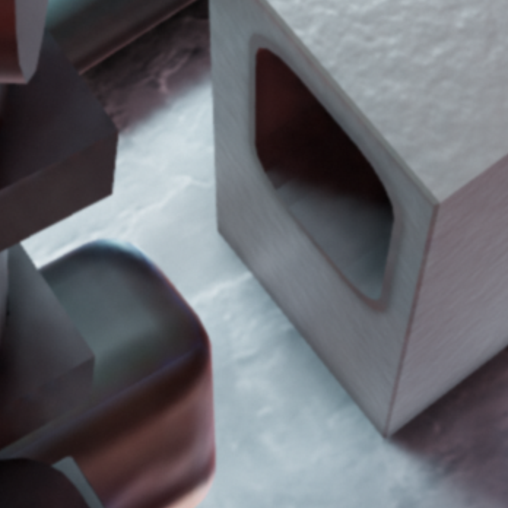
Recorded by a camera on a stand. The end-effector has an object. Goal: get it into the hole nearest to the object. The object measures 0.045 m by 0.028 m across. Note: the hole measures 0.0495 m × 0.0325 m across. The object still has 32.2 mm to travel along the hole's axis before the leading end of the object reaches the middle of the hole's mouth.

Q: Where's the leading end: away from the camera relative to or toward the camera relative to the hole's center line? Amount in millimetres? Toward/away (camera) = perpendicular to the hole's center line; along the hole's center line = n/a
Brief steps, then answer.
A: Leading end at (182, 354), hole at (319, 179)
Gap along the axis ≈ 32.2 mm
Pushed straight in, it lands at (356, 229)
Its miss has a component of 1.1 px toward the camera
Scale that way ≈ 1.77 px/mm
Offset = 1.1 / 1.77 = 0.6 mm
Answer: 0.6 mm toward
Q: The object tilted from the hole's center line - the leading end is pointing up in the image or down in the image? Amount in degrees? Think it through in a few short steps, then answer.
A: Leading end at (182, 354)
20 mm back along its center line: (62, 424)
If it were straight, that would be at (67, 437)
The difference has a component of 13.9 px up in the image
At about 7.1 px/mm, that's 13.9 / 7.1 = 2.0 mm
Its rear end leans asin(2.0 / 20) = 6° that way, so its leading end points down in the image
Answer: 6° down
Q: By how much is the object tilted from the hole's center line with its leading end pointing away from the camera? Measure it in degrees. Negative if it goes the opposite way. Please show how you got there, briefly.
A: If it were straight, the object would be seen about 81° from end-on
It's seen about 74° from end-on
Its rear end leans 81 - 74 = 7° toward the camera, so its leading end points away from the camera
Answer: 7
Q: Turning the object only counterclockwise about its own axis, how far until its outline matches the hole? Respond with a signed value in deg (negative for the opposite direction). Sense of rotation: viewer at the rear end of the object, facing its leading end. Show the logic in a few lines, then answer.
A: Across its leading end, its midline runs from (144, 306) to (222, 405)
Matched to the hole, that would run from (144, 298) to (221, 412)
So it's rolled about 13° counterclockwise
Answer: -13
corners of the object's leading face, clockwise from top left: (138, 229), (220, 330), (224, 473), (150, 375)
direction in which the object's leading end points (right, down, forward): [0.80, -0.42, 0.43]
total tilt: 9°
